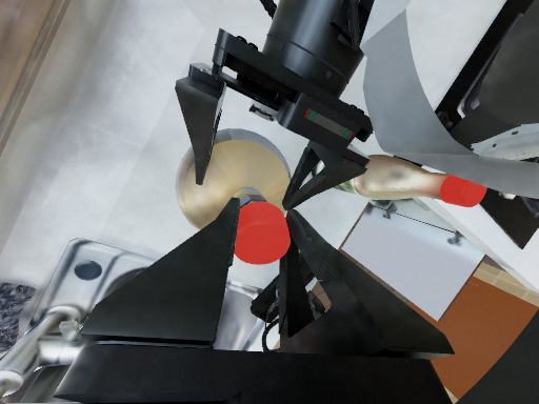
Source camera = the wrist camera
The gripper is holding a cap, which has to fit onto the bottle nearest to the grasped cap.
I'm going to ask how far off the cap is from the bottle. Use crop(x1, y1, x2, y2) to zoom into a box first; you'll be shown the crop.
crop(220, 170, 330, 280)
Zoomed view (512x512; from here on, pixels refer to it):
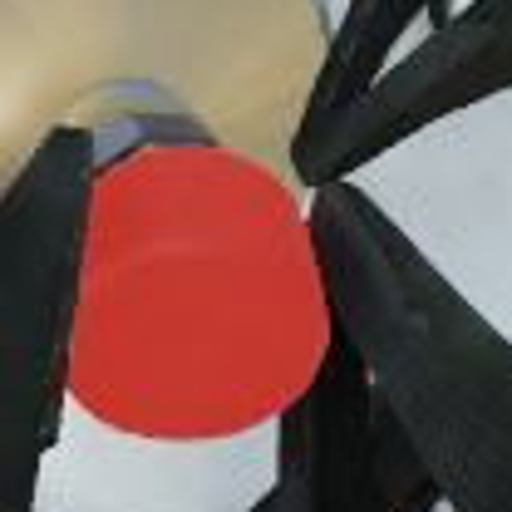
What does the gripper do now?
Swing the cap's tail end 11° to the right and 17° toward the top of the picture, pivoting on its leading end. Then slide it straight on.
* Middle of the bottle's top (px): [168, 223]
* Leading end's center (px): [184, 243]
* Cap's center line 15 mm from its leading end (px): [188, 321]
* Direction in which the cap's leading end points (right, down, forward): [-0.08, -0.52, 0.85]
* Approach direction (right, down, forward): [-0.27, -0.24, 0.93]
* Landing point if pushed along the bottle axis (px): [172, 224]
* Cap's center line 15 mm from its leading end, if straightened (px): [213, 288]
